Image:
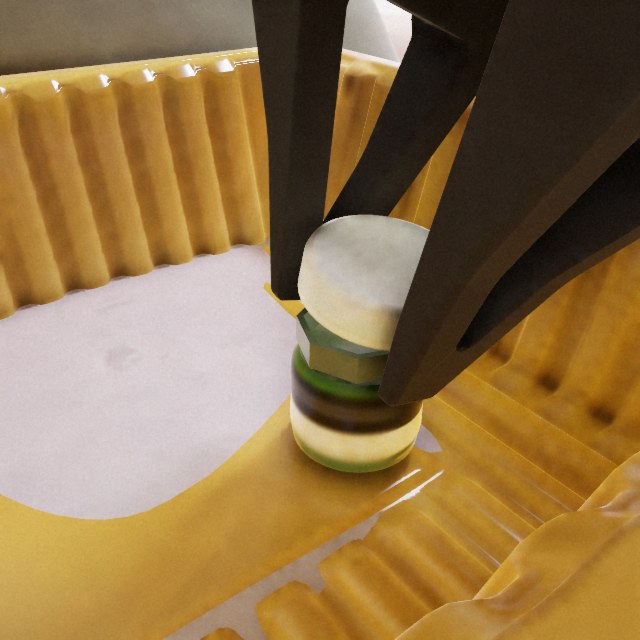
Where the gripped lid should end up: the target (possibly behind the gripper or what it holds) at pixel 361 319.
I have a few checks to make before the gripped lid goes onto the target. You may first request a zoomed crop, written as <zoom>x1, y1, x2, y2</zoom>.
<zoom>230, 210, 500, 480</zoom>
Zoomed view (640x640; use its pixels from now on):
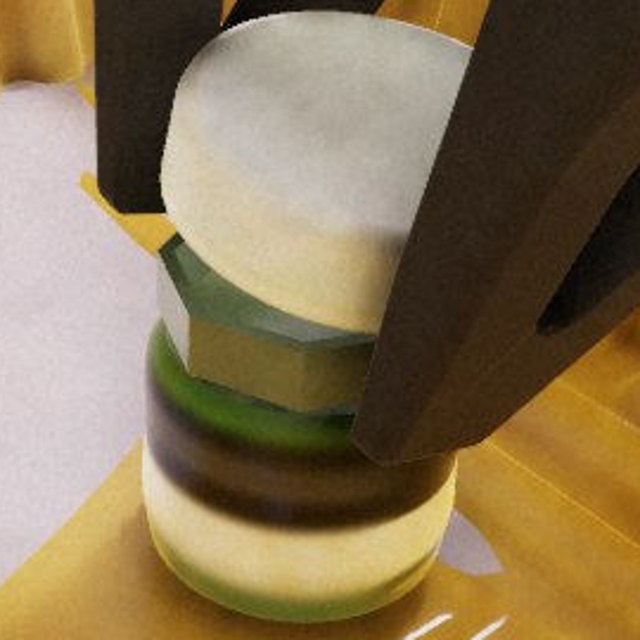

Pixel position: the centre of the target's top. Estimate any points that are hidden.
[311, 259]

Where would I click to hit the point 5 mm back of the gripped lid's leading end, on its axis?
[368, 154]

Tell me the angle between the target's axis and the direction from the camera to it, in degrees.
57°

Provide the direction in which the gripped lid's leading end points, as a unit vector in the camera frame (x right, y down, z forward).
[-0.16, 0.76, 0.64]

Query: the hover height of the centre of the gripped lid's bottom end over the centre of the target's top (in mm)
7.9 mm

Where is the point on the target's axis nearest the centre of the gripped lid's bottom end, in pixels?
[315, 181]

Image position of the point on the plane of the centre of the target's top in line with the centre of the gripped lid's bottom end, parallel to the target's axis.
[349, 282]

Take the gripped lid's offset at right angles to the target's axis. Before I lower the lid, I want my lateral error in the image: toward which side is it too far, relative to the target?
The right.

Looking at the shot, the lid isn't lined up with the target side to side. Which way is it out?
Right

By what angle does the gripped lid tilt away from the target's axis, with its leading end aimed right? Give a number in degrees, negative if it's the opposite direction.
-10

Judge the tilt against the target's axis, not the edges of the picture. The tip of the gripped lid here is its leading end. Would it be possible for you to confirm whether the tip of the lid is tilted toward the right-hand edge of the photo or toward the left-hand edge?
It is tilted toward the left-hand edge.

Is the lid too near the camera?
Yes

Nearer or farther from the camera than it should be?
nearer

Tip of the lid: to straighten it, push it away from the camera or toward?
Toward

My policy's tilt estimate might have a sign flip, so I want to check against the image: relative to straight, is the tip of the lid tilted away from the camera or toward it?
The tip is tilted away from the camera.
